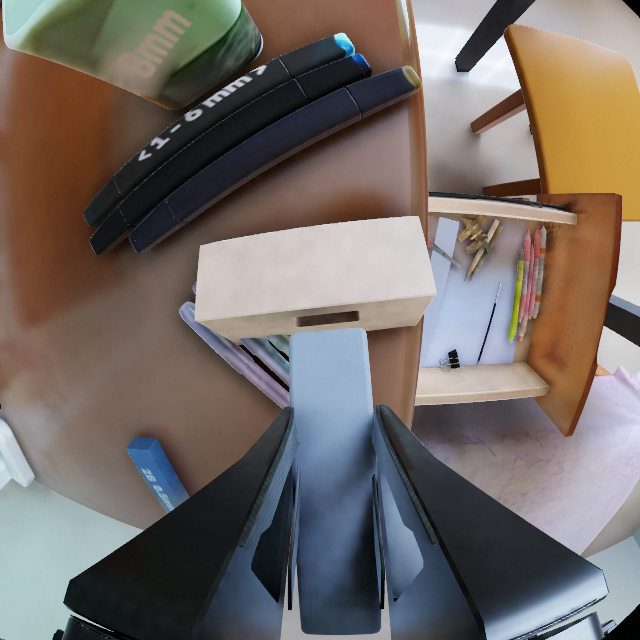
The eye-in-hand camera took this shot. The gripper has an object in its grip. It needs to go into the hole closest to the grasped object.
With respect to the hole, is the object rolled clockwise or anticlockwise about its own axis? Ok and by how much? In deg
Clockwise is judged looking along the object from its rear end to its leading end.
clockwise, 1°
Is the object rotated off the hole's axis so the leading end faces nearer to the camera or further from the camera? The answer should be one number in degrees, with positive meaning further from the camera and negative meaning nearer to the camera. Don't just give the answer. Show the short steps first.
If it were straight, the object would be seen about 77° from end-on
It's seen about 71° from end-on
Its rear end leans 77 - 71 = 6° nearer to the camera, so its leading end points further from the camera
Answer: 6
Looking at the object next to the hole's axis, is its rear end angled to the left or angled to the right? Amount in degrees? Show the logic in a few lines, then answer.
Leading end at (328, 335)
50 mm back along its center line: (335, 482)
If it were straight, that would be at (340, 479)
The difference has a component of 4.3 px to the left
At about 3.07 px/mm, that's 4.3 / 3.07 = 1.4 mm
Its rear end leans asin(1.4 / 50) = 2° that way, so its leading end points to the right
Answer: left, 2°
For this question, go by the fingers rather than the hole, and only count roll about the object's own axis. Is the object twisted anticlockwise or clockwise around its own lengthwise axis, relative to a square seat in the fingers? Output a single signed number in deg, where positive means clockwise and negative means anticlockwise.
-5
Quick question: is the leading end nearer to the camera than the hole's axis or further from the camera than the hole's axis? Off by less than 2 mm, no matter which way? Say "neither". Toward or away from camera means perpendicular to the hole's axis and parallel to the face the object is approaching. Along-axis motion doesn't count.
nearer
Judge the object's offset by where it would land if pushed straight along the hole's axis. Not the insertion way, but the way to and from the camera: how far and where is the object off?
14.3 mm too close to the camera
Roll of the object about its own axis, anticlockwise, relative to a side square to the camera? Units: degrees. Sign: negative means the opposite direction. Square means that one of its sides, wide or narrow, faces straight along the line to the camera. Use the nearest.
4
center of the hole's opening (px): (326, 319)
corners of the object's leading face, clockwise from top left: (288, 331), (365, 325), (364, 339), (296, 344)
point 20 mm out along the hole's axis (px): (330, 368)
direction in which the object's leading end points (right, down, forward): [-0.04, -0.92, 0.38]
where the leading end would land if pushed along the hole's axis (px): (326, 308)
